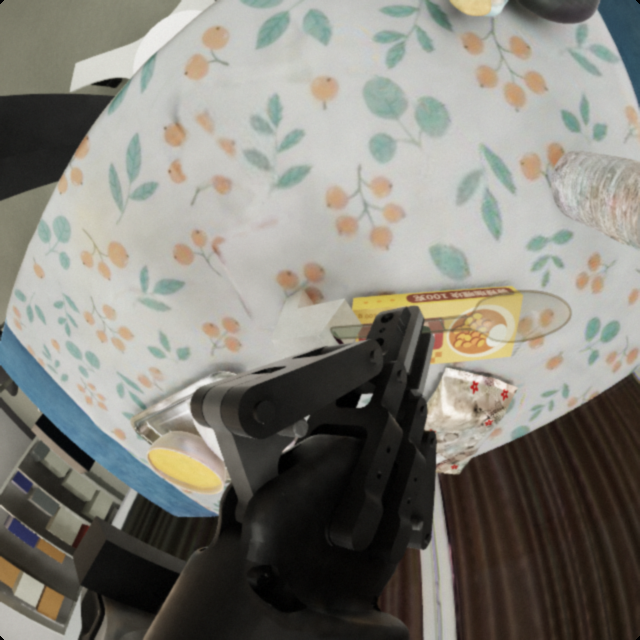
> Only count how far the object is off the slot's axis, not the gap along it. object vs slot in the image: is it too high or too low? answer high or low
high
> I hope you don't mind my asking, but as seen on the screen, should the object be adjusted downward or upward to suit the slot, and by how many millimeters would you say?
Downward, 4.7 mm
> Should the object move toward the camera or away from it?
away
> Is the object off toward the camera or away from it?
toward
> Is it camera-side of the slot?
Yes.
